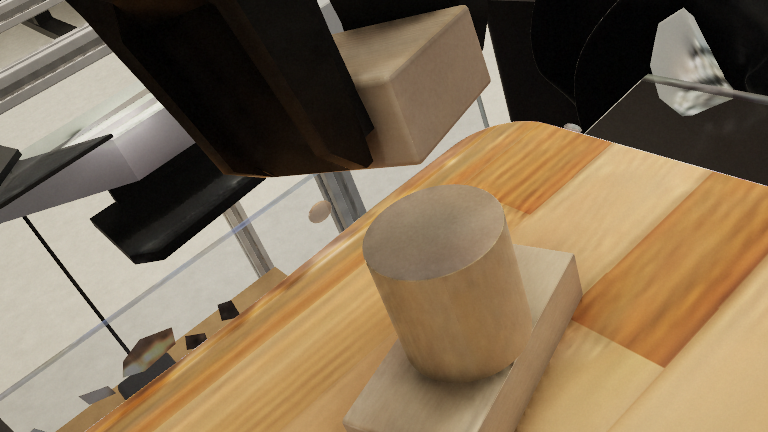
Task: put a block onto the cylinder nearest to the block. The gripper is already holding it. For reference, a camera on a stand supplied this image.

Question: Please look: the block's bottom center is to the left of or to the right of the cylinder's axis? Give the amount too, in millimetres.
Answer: 2.3 mm left
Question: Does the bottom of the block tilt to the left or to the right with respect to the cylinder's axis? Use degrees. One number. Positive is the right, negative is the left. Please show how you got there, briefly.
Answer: Bottom at [383, 130]
10 mm back along its center line: [363, 77]
If it were straight, that would be at [365, 80]
The difference has a component of 0.9 px to the left
At about 6.0 px/mm, that's 0.9 / 6.0 = 0.2 mm
Its upper end leans asin(0.2 / 10) = 1° that way, so its bottom points to the right
Answer: 1
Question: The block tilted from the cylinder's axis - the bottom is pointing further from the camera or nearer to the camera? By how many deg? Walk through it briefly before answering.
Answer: Bottom at [383, 130]
10 mm back along its center line: [363, 77]
If it were straight, that would be at [365, 80]
The difference has a component of 4.0 px further from the camera
At about 2.53 px/mm, that's 4.0 / 2.53 = 1.6 mm
Its upper end leans asin(1.6 / 10) = 9° that way, so its bottom points nearer to the camera
Answer: 9° nearer
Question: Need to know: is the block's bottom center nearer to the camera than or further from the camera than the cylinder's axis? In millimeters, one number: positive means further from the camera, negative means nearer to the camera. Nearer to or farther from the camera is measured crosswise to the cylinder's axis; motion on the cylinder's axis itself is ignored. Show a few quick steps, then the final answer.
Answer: Bottom at [383, 130], cylinder at [431, 228]
Gap along the axis ≈ 26.8 mm
Pushed straight on, it lands at [424, 244]
Its miss has a component of 12.2 px nearer to the camera
Scale that way ≈ 3.11 px/mm
Offset = 12.2 / 3.11 = 3.9 mm
Answer: -3.9
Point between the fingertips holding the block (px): [371, 103]
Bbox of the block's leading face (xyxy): [269, 81, 493, 180]
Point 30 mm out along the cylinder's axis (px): [386, 100]
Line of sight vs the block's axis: 70°
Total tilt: 9°
